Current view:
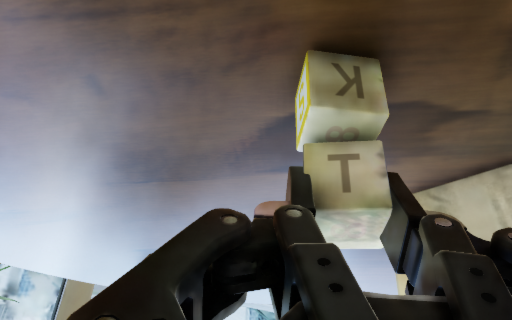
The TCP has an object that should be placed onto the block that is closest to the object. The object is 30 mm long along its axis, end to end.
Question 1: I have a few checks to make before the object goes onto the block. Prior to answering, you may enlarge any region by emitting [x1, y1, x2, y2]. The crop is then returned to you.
[240, 80, 430, 270]
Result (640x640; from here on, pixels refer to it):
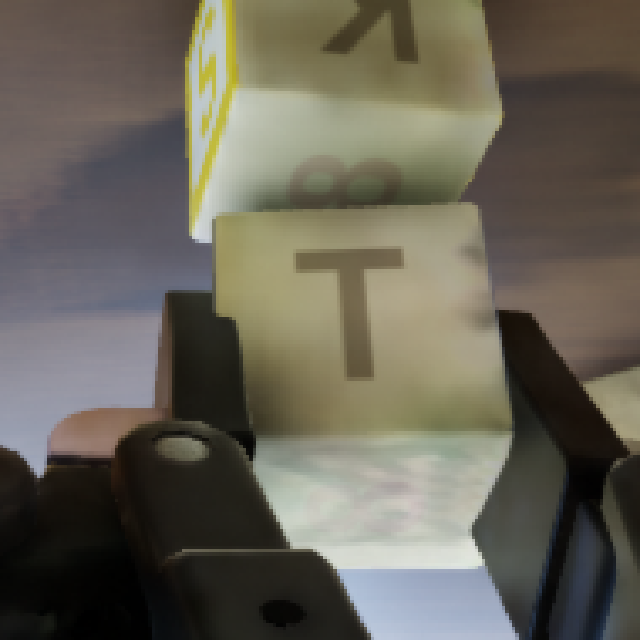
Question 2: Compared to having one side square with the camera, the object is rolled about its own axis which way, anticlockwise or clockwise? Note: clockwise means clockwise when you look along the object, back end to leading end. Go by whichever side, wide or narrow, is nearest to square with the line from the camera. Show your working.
Across its leading end, its midline runs from (214, 288) to (466, 282)
Square to the camera, that would run from (215, 295) to (467, 275)
So it's rolled about 5° clockwise
Answer: clockwise
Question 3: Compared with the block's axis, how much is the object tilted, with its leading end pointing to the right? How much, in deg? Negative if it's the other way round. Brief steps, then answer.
Leading end at (339, 285)
30 mm back along its center line: (357, 504)
If it were straight, that would be at (356, 512)
The difference has a component of 2.4 px to the right
At about 9.38 px/mm, that's 2.4 / 9.38 = 0.3 mm
Its back end leans asin(0.3 / 30) = 1° that way, so its leading end points to the left
Answer: -1
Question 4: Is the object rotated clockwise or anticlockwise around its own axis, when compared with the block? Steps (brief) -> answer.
Across its leading end, its midline runs from (214, 288) to (466, 282)
Matched to the block, that would run from (217, 272) to (461, 298)
So it's rolled about 13° anticlockwise
Answer: anticlockwise
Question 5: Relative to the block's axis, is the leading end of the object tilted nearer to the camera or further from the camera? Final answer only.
further
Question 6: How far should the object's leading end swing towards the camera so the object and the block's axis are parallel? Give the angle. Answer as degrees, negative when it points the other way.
4
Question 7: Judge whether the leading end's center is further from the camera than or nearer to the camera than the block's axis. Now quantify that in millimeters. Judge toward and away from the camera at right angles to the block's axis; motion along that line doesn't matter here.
16.2 mm further
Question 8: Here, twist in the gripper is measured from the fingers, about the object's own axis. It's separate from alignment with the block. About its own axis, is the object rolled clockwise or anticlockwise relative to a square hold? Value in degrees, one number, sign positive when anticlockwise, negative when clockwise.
9
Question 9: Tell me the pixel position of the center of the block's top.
(337, 185)
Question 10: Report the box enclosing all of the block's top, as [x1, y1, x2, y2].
[186, 85, 509, 271]
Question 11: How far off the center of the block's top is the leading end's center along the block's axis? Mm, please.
2.7 mm
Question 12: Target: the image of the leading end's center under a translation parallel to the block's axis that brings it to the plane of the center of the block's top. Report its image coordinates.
(338, 267)
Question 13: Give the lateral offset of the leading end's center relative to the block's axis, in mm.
16.2
